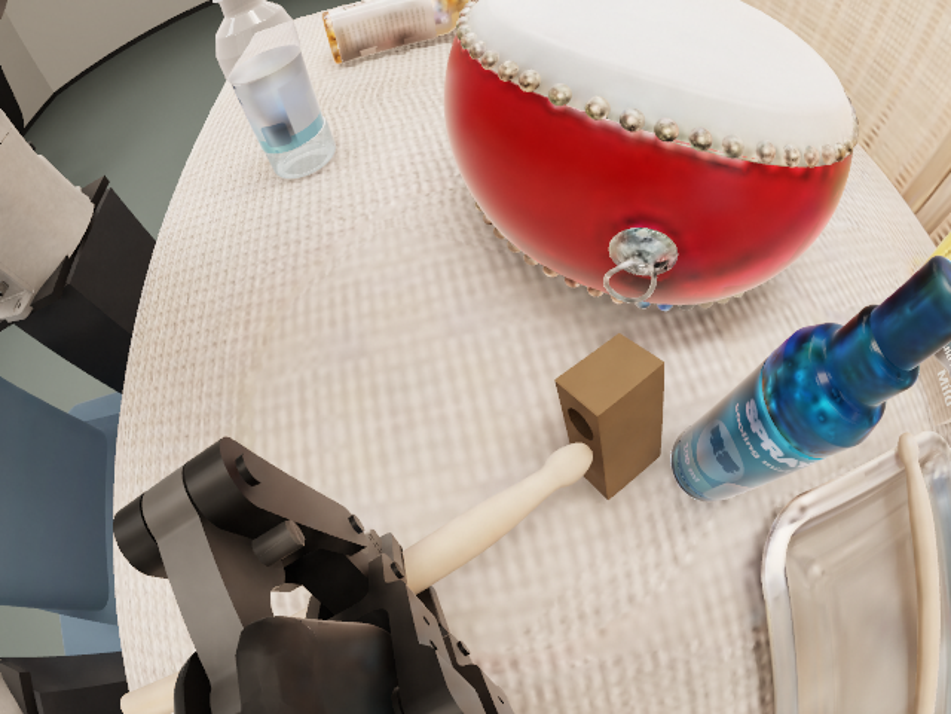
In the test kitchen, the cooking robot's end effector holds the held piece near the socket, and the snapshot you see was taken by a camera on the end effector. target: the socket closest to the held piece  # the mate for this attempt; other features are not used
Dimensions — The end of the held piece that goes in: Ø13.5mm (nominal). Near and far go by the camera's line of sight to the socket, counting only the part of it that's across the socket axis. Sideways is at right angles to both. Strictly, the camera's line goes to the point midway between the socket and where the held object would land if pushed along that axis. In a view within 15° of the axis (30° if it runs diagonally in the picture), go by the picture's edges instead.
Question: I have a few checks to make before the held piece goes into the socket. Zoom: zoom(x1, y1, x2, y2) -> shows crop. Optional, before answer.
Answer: zoom(480, 350, 690, 560)
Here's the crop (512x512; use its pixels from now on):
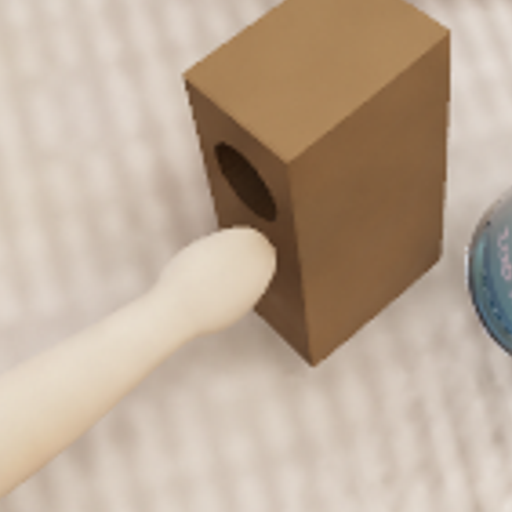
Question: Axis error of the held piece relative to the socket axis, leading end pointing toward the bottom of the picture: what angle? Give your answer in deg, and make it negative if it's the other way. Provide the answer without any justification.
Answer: 0
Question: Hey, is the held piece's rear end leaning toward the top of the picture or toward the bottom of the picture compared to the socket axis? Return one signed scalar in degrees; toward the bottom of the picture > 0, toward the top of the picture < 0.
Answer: 0
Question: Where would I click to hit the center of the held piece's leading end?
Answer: (266, 242)
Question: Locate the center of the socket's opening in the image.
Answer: (245, 182)
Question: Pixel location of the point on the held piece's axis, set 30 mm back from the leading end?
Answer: (106, 362)
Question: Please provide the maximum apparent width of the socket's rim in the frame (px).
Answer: 96 px
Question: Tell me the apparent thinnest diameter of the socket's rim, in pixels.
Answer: 30 px
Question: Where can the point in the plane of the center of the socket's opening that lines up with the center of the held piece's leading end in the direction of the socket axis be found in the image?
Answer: (279, 232)
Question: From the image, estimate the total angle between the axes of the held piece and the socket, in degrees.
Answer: 1°
